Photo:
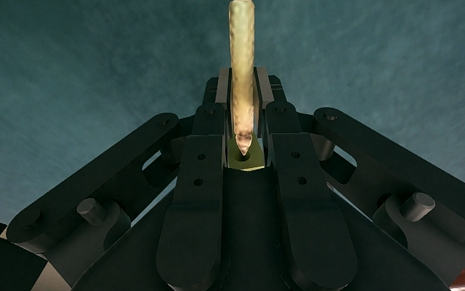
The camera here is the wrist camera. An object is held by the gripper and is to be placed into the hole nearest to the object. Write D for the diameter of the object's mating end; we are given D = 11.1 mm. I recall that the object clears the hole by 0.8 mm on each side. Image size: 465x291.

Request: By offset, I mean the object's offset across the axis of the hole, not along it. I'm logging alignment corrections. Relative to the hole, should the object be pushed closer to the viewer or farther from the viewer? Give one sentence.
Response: It should be pushed farther from the viewer.
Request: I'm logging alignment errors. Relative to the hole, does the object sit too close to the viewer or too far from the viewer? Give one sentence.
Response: It sits too close to the viewer.
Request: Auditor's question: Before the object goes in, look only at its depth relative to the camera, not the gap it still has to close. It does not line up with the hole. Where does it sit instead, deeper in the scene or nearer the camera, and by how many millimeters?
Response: Nearer the camera, 2.3 mm
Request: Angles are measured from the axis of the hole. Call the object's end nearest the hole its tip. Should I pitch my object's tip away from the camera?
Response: Yes.
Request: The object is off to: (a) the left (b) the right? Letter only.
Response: b
